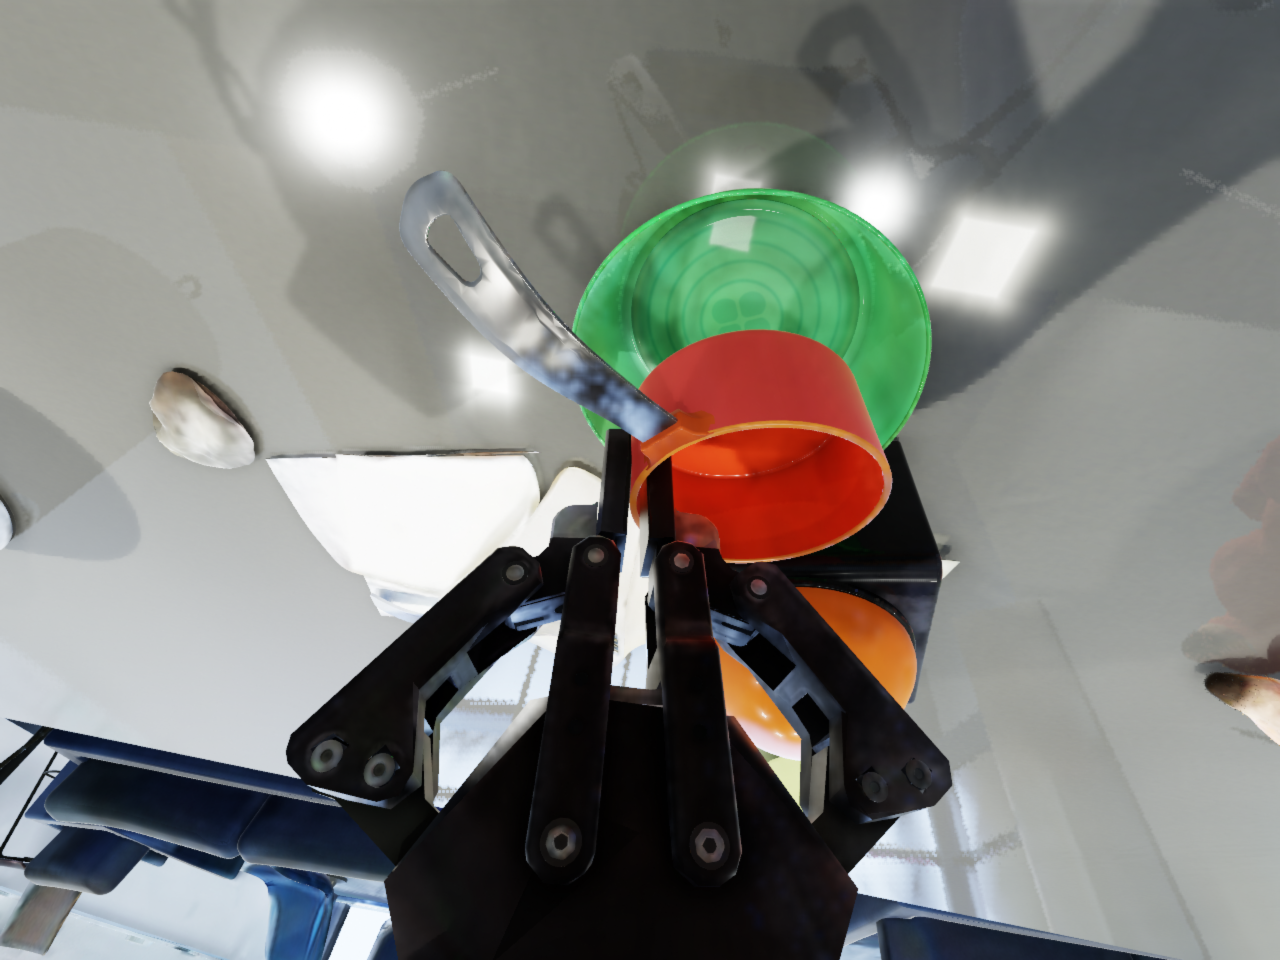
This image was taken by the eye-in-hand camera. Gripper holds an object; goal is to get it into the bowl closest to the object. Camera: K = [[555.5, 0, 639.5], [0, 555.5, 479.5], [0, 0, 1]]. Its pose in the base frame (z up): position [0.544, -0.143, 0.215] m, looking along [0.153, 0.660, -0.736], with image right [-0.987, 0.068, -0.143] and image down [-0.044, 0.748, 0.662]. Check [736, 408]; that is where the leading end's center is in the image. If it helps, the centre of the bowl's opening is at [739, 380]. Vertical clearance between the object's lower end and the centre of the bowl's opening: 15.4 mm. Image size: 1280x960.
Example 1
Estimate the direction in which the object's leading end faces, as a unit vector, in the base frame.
[0.14, -0.26, -0.95]
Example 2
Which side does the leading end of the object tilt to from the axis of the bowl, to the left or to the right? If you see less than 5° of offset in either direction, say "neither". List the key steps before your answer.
Leading end at [736, 408]
30 mm back along its center line: [748, 486]
If it were straight, that would be at [734, 468]
The difference has a component of 14.4 px to the right
At about 3.55 px/mm, that's 14.4 / 3.55 = 4.1 mm
Its back end leans asin(4.1 / 30) = 8° that way, so its leading end points to the left
Answer: Left
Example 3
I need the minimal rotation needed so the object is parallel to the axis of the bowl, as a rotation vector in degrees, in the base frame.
[15, 8, 0]
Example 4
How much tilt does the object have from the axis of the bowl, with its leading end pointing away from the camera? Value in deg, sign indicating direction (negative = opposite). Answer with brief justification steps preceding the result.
If it were straight, the object would be seen about 34° from end-on
It's seen about 50° from end-on
Its back end leans 50 - 34 = 16° further from the camera, so its leading end points nearer to the camera
Answer: -16
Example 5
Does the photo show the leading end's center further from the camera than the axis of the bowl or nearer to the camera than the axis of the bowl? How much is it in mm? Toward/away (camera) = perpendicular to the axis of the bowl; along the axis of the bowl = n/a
Further, 1.0 mm
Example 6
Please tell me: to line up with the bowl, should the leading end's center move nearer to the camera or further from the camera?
Nearer
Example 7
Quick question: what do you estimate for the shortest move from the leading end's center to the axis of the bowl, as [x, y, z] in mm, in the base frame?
[-0.8, -1.0, 0.0]
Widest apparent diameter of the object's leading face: 216 px
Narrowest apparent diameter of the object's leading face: 138 px
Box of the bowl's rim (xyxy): [573, 196, 924, 503]
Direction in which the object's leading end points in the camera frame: [-0.02, -0.83, 0.55]
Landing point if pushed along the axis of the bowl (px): [736, 382]
